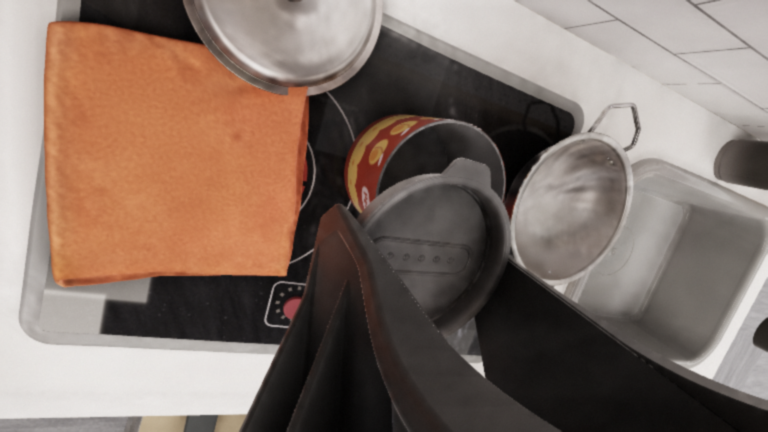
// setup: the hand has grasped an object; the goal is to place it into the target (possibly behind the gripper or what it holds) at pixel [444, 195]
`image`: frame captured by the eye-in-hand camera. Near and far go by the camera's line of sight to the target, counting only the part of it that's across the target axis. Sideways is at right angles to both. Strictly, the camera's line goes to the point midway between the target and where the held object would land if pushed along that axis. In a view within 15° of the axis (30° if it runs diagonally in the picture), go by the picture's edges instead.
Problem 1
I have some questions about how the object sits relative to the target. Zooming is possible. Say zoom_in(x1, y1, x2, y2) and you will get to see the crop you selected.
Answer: zoom_in(160, 20, 530, 390)
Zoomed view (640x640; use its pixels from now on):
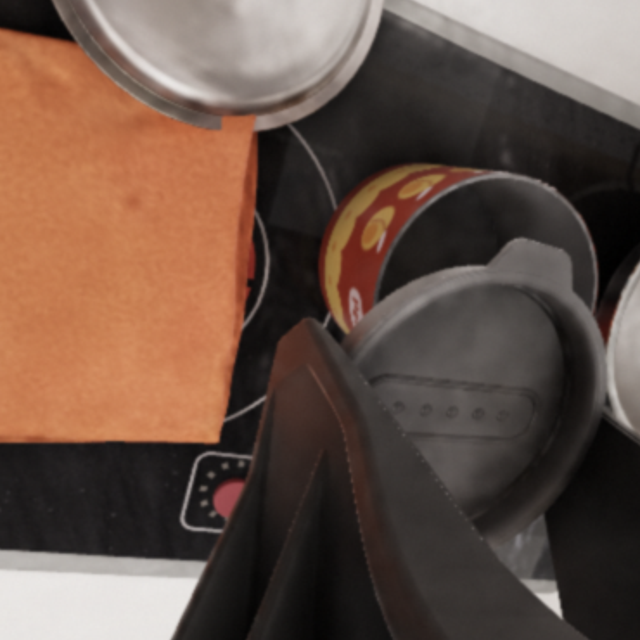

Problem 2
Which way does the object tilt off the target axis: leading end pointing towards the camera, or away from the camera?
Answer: Towards

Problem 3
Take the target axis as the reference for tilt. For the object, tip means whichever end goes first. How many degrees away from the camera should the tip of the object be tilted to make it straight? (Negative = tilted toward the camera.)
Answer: 7°

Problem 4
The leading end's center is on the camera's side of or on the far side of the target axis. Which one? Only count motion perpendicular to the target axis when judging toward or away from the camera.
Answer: Camera's side

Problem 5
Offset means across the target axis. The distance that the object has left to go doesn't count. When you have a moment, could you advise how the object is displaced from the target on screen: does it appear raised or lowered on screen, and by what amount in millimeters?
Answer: Lowered, 25.4 mm

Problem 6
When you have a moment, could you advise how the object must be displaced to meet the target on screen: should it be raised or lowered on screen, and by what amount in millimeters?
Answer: Raised, 25.4 mm
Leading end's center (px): (449, 408)
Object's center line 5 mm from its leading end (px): (461, 420)
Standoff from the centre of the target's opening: 31.3 mm
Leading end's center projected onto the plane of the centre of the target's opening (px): (394, 359)
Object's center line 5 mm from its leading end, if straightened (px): (459, 418)
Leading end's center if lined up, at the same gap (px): (563, 339)
